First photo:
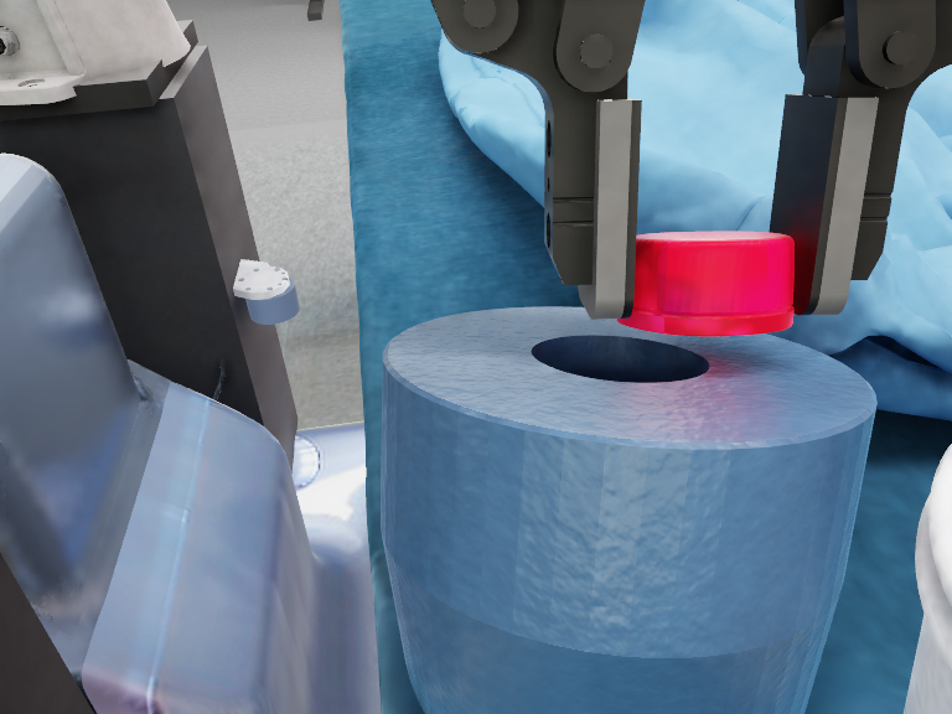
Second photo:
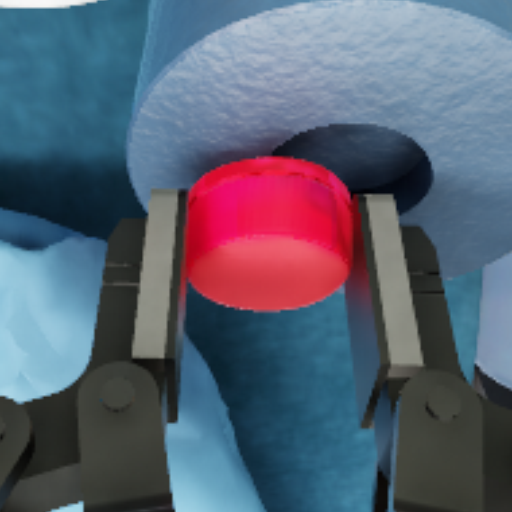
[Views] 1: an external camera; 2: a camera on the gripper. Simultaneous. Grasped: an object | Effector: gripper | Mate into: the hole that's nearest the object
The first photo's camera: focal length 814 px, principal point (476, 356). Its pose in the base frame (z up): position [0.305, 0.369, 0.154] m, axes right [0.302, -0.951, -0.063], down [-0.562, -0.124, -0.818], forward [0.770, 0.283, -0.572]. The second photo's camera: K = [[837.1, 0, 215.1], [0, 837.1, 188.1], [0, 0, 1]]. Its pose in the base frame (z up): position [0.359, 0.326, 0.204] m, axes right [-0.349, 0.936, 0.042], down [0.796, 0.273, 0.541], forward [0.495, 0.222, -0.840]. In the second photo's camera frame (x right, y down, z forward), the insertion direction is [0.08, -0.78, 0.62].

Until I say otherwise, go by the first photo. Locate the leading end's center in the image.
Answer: (702, 322)
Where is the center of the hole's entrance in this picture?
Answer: (619, 356)
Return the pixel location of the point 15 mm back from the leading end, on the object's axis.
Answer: (705, 241)
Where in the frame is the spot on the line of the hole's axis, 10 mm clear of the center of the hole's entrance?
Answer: (624, 304)
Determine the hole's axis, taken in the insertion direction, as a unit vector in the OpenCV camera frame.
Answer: [-0.04, 0.96, 0.27]
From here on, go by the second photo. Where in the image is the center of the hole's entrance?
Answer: (347, 178)
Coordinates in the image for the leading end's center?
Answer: (268, 203)
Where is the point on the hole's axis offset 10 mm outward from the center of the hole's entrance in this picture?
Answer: (348, 219)
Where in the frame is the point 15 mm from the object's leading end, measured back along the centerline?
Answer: (269, 272)
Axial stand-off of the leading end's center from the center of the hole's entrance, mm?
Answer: 6.9 mm
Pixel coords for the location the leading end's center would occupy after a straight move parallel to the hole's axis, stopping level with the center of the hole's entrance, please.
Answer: (270, 176)
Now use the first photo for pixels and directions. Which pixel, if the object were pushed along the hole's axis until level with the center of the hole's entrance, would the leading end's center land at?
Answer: (697, 358)
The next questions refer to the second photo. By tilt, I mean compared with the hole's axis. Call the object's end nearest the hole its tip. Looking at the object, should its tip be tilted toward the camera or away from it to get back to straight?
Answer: away
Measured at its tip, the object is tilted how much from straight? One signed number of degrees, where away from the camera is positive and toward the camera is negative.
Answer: -5°
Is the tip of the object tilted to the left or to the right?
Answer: The tip is tilted to the left.
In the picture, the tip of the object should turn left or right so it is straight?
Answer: right
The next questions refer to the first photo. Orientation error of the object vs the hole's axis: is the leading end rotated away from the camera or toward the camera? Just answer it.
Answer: Toward
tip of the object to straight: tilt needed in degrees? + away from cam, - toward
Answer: +3°
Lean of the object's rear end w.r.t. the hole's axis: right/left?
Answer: Left
